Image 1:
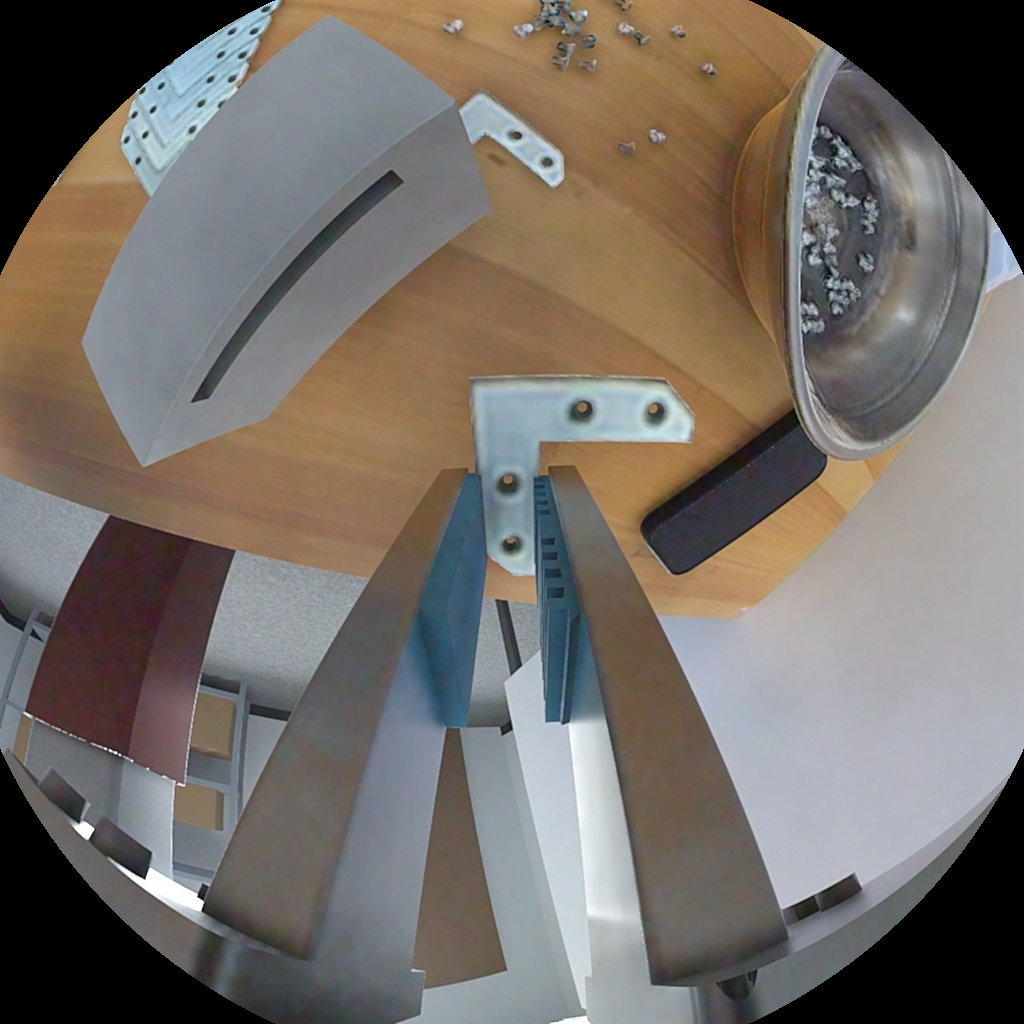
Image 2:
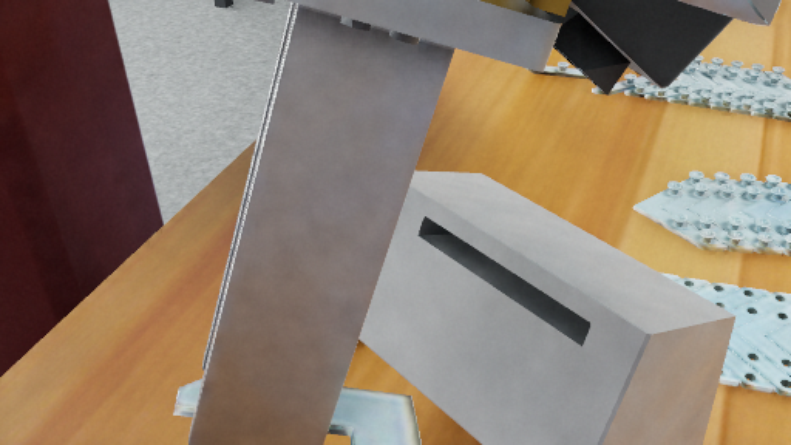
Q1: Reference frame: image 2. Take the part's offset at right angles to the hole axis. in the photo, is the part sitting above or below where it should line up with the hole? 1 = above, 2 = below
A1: 2
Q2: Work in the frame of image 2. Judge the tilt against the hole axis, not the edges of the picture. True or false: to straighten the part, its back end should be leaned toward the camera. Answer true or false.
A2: false
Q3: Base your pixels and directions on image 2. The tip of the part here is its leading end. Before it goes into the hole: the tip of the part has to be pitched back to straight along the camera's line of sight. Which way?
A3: Toward the lens
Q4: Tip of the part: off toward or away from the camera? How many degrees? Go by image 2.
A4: Away, 5°
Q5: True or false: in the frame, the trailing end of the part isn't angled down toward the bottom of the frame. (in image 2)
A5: False
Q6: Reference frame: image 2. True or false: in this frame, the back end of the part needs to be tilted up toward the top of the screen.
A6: True
